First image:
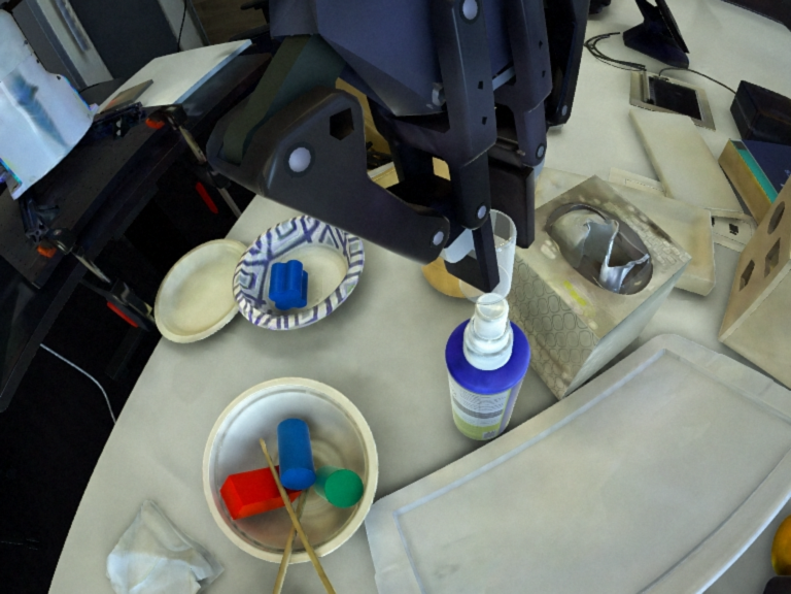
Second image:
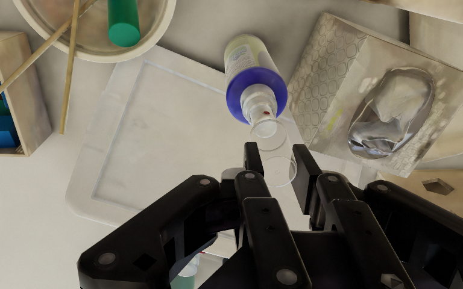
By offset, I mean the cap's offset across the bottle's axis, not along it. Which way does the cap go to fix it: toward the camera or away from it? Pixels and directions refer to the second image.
Away from the camera, 3.8 mm.
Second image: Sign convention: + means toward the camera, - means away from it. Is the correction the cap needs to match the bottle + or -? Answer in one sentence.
The correction is -.
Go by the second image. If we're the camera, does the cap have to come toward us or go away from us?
away from us
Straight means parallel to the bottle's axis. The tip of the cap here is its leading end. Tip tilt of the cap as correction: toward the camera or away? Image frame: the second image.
As correction, the tip should be tilted 2° away from the camera.
